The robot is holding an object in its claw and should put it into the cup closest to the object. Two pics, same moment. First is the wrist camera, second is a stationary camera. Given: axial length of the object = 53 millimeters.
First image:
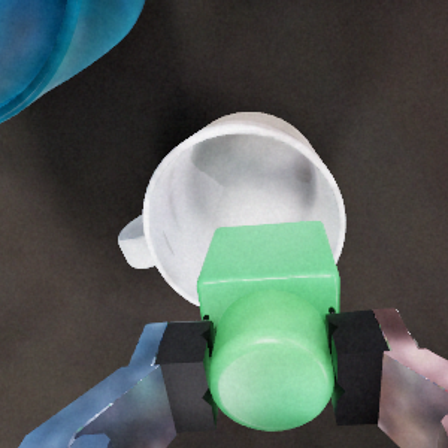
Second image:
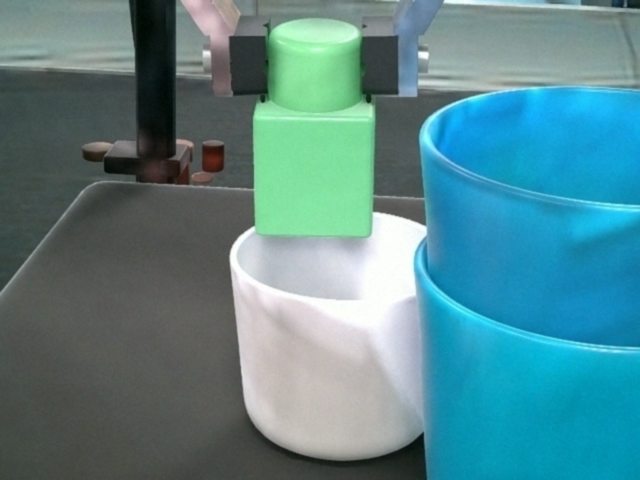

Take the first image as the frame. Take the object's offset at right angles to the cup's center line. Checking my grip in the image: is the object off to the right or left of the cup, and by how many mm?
Right, 10.2 mm
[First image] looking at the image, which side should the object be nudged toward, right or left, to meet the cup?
left
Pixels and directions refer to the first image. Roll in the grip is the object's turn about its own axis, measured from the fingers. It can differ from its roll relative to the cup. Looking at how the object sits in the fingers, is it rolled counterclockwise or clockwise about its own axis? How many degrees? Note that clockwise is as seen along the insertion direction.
0.0°
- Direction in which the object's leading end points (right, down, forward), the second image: [-0.01, 0.89, 0.46]
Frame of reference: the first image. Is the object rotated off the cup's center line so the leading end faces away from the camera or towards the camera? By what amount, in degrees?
Away, 4.5°
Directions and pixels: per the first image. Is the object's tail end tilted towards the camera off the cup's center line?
Yes
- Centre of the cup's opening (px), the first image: x=241, y=233
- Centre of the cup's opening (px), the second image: x=345, y=254
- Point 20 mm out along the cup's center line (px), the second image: x=347, y=186
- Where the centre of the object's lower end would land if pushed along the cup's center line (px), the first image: x=272, y=259
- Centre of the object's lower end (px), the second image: x=315, y=213
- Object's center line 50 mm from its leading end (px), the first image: x=270, y=380
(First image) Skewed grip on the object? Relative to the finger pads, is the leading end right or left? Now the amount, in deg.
Right, 1.6°
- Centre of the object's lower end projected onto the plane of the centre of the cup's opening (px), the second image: x=315, y=240
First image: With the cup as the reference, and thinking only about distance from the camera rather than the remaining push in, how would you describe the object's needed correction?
Closer to the camera
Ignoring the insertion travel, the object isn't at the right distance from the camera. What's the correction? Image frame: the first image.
Bring it closer to the camera.
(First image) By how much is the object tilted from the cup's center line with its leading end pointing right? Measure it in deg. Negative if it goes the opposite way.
0.0
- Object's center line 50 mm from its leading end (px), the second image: x=316, y=41
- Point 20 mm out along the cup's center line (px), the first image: x=236, y=264
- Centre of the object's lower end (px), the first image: x=271, y=272
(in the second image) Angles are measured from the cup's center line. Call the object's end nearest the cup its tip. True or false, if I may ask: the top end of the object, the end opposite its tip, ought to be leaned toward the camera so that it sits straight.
False
